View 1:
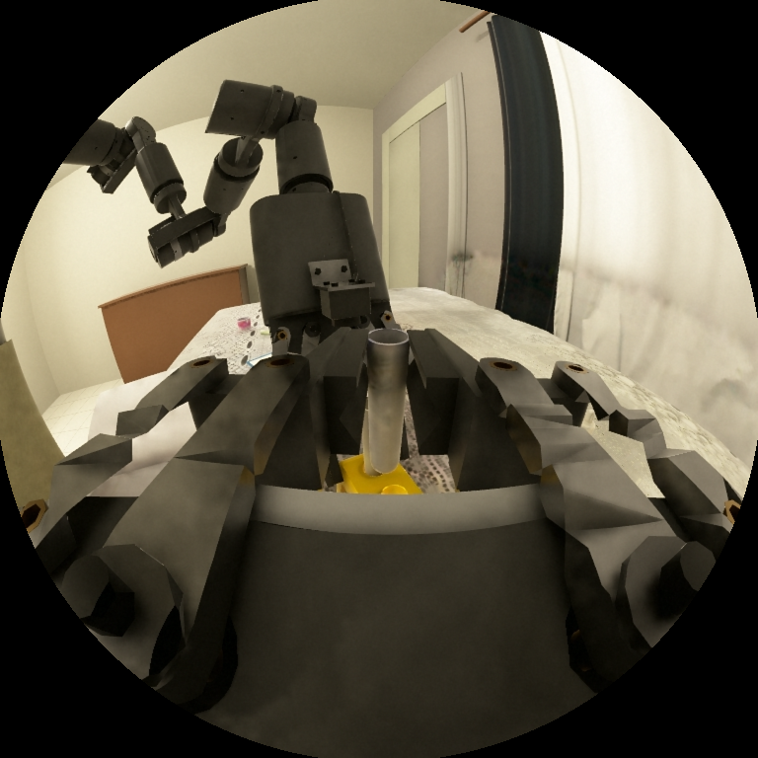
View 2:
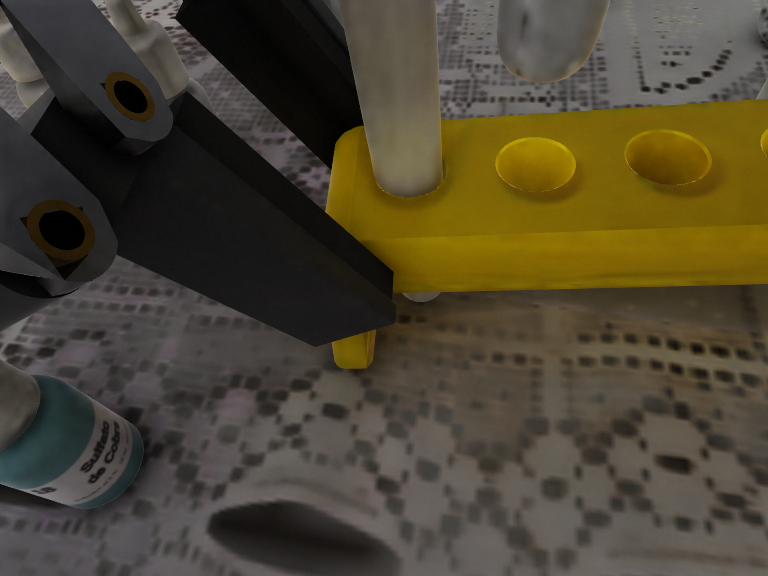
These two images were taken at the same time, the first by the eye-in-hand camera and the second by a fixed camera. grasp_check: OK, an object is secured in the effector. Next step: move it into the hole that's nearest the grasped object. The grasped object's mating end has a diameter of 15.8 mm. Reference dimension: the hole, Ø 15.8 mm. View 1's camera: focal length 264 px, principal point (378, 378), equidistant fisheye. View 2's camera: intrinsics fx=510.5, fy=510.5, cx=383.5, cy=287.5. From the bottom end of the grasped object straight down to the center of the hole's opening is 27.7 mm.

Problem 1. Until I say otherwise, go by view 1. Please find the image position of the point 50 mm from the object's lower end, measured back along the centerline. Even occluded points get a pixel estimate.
(386, 391)
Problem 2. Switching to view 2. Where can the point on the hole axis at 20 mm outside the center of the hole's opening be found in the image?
(548, 82)
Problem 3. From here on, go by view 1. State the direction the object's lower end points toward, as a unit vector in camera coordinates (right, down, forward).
[-0.01, 0.85, 0.53]
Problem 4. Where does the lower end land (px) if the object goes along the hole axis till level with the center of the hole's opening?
(383, 494)
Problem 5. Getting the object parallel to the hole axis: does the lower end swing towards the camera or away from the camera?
Towards
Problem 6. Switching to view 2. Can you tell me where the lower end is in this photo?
(539, 64)
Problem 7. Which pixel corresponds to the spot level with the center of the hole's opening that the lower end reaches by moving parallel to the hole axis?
(522, 183)
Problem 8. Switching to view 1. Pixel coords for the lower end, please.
(384, 465)
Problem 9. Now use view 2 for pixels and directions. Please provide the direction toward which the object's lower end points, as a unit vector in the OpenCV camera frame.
[0.07, 0.54, 0.84]
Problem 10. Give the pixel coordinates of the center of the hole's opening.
(535, 163)
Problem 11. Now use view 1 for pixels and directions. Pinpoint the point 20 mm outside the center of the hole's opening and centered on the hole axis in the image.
(395, 474)
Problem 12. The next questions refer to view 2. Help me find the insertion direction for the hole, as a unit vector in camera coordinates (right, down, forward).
[0.12, 0.55, 0.82]
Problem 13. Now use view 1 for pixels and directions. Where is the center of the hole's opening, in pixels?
(394, 494)
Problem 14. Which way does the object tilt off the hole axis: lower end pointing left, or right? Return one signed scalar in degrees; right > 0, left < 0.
-1
